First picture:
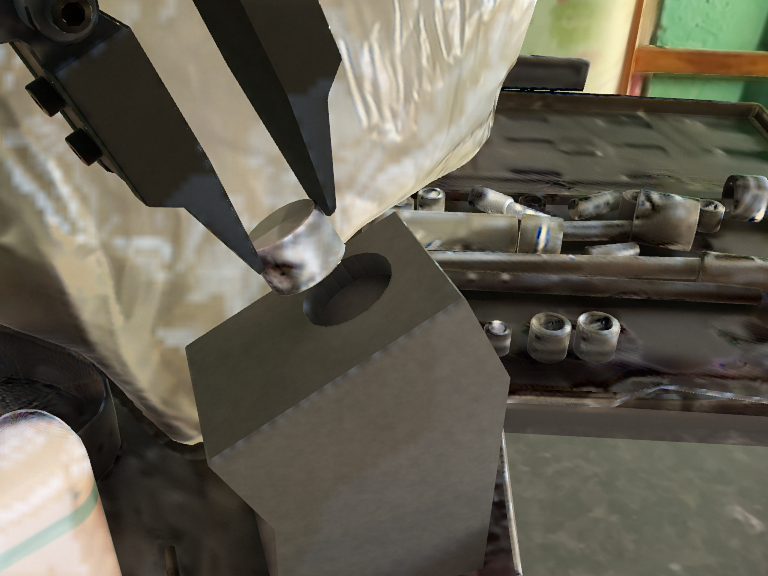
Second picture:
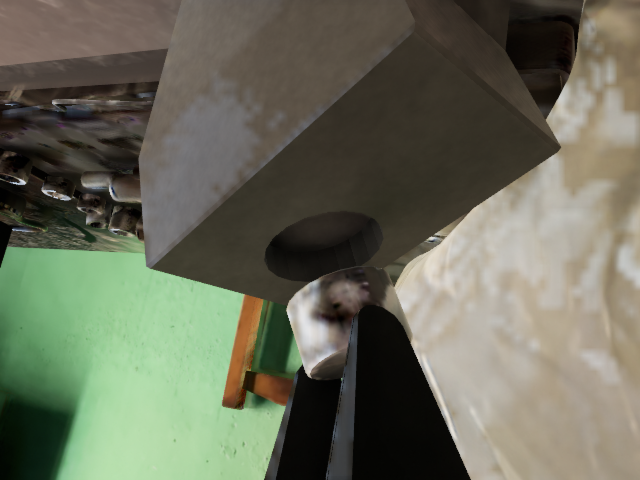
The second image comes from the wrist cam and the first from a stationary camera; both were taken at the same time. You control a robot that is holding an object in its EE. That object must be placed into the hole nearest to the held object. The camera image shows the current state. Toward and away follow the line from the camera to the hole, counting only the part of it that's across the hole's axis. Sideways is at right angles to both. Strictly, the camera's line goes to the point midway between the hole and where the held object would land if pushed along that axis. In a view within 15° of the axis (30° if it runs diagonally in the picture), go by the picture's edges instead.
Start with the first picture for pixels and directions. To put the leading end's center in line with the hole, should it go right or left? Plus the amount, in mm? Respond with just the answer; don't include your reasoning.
Right, 4.1 mm
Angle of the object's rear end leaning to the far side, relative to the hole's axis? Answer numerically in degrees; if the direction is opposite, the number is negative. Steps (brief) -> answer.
Leading end at (309, 268)
10 mm back along its center line: (284, 232)
If it were straight, that would be at (285, 234)
The difference has a component of 3.1 px to the far side
At about 2.33 px/mm, that's 3.1 / 2.33 = 1.3 mm
Its rear end leans asin(1.3 / 10) = 7° that way, so its leading end points to the near side
Answer: +7
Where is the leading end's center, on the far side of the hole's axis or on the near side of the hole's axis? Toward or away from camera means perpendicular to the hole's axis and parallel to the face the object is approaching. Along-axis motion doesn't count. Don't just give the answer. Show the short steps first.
The first picture: leading end at (309, 268), hole at (346, 288)
The second picture: leading end at (337, 291), hole at (324, 249)
Let g be the gap along the axis, d the offset away from the first picture's camera, and s the offset to the right in the first picture
s ≈ -4.1 mm
In the first picture it looks 7.9 mm out along the axis: 0.83 g + 0.56 d + 0.01 s = 7.9
In the second picture it looks 0.2 mm across the axis (right is positive): 0.65 d - 0.76 s = 0.2
Solving: g = 12.6 mm, d = -4.5 mm
Answer: Near side
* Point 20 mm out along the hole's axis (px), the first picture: (302, 224)
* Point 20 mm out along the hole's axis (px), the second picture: (350, 345)
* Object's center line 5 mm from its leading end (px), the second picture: (346, 318)
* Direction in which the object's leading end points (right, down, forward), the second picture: [-0.31, -0.84, 0.45]
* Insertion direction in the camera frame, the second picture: [-0.21, -0.81, 0.54]
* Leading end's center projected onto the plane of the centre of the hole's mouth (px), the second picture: (321, 231)
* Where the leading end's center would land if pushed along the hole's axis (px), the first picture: (338, 307)
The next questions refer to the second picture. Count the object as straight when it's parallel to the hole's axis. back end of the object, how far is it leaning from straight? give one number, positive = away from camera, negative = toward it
+6°
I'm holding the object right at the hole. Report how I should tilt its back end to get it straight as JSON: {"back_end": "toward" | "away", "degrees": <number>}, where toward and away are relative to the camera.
{"back_end": "toward", "degrees": 6}
